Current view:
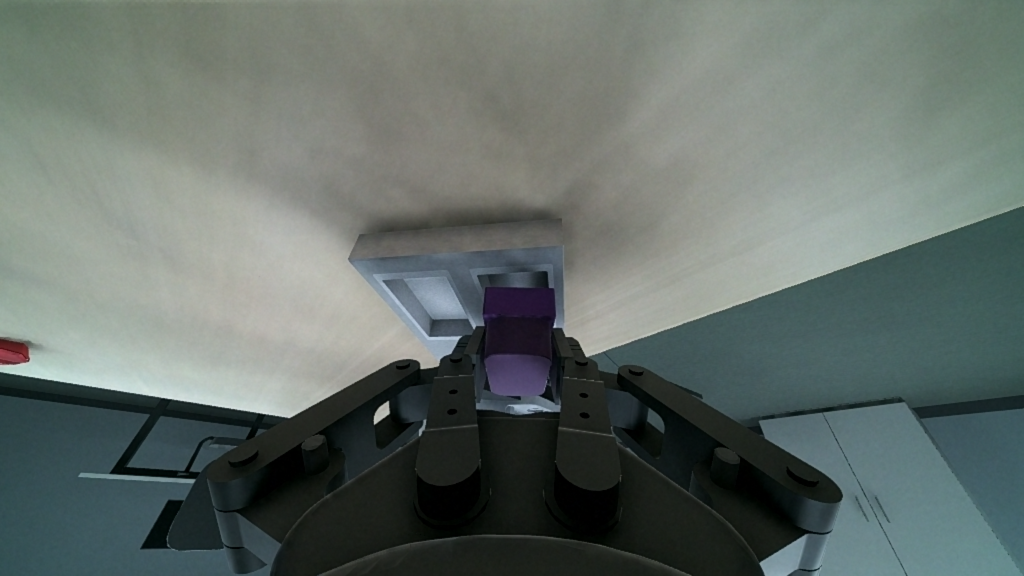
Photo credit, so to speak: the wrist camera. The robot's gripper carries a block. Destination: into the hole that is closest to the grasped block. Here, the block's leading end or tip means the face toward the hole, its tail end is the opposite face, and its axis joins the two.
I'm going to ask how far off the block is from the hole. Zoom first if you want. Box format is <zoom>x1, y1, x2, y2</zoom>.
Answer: <zoom>410, 260, 580, 430</zoom>
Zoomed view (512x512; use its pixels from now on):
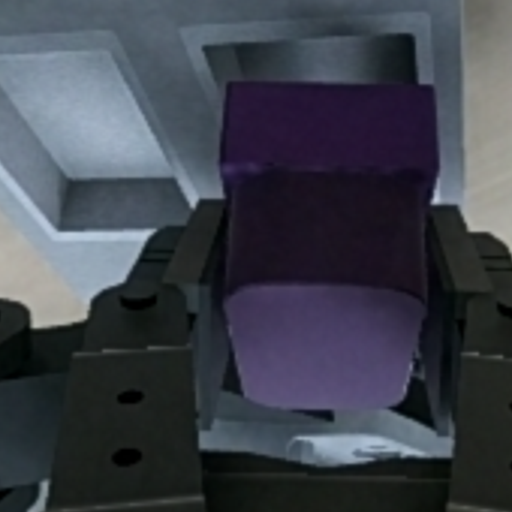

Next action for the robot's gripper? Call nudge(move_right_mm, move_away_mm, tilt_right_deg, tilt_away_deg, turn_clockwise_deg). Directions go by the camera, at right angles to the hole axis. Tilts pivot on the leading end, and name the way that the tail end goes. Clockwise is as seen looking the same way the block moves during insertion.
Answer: nudge(0.4, 1.5, -1, 0, -8)
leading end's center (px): (327, 180)
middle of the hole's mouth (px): (330, 146)
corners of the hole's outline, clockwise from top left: (200, 44), (414, 32), (429, 223), (271, 227)
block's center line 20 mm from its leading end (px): (325, 286)
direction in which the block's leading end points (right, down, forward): [0.03, -0.82, 0.57]
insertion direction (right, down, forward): [0.05, -0.82, 0.58]
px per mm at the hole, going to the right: 5.4
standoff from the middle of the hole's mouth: 8 mm
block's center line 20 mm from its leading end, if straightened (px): (323, 286)
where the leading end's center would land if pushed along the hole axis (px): (328, 142)
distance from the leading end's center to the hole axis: 2 mm
